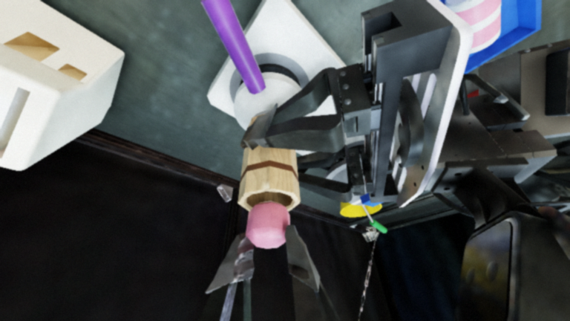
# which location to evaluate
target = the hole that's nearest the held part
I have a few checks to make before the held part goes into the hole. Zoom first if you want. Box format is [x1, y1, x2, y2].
[220, 160, 330, 270]
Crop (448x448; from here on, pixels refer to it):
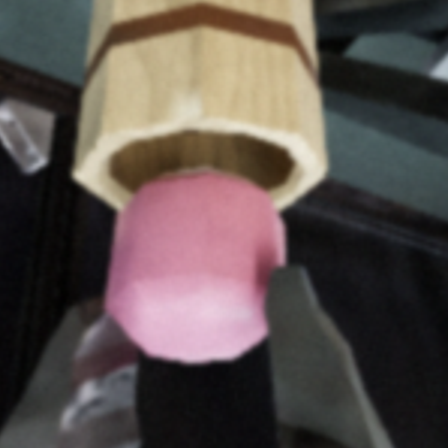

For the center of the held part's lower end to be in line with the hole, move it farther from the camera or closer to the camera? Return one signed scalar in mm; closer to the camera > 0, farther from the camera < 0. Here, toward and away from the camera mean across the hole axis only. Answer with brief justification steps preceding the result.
Leading end at (202, 196), hole at (202, 177)
Gap along the axis ≈ 2.7 mm
Pushed straight in, it lands at (202, 181)
Its miss has a component of 4.7 px farther from the camera
Scale that way ≈ 2.31 px/mm
Offset = 4.7 / 2.31 = 2.0 mm
=> 2.0

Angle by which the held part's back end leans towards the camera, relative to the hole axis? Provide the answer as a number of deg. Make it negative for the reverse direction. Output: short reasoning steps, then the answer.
If it were straight, the held part would be seen about 67° from end-on
It's seen about 61° from end-on
Its back end leans 67 - 61 = 6° closer to the camera, so its leading end points farther from the camera
=> 6

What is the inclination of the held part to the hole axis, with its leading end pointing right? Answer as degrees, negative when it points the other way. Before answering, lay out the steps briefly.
Leading end at (202, 196)
20 mm back along its center line: (196, 308)
If it were straight, that would be at (201, 313)
The difference has a component of 4.8 px left
At about 6.19 px/mm, that's 4.8 / 6.19 = 0.8 mm
Its back end leans asin(0.8 / 20) = 2° that way, so its leading end points right
=> 2

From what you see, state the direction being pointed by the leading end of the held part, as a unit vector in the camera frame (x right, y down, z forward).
[-0.01, -0.72, 0.69]

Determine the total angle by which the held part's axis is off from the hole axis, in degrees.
7°
